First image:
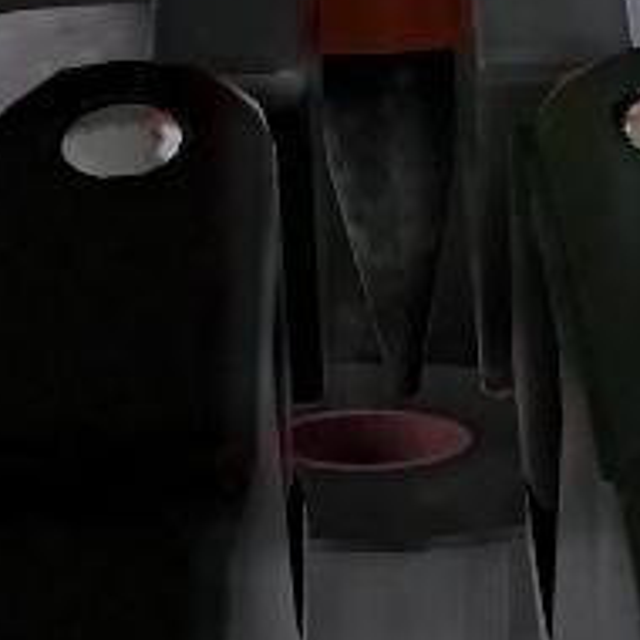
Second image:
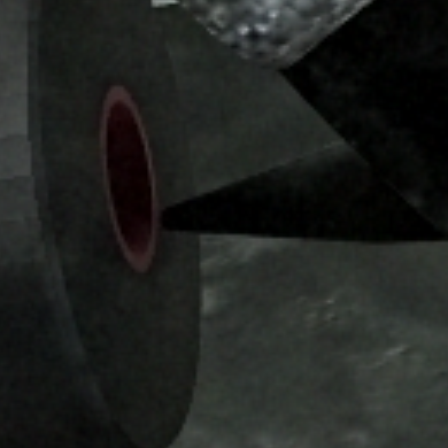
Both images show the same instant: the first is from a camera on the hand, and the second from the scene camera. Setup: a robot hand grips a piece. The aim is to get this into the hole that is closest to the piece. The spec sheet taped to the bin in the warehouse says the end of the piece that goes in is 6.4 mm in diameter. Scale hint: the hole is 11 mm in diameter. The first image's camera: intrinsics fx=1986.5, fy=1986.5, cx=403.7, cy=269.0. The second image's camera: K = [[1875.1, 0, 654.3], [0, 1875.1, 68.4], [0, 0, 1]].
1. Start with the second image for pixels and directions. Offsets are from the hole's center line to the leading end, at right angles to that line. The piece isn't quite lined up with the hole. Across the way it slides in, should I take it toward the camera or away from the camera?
away
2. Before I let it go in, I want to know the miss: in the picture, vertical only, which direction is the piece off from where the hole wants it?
Down
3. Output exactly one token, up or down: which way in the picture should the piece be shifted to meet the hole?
up
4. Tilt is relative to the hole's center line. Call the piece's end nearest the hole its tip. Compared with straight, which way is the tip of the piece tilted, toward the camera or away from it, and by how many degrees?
Toward the camera, 3°
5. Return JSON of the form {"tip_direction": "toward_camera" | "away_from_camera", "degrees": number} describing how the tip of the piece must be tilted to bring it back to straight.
{"tip_direction": "away_from_camera", "degrees": 3}
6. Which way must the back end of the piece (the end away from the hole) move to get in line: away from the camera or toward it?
Toward it
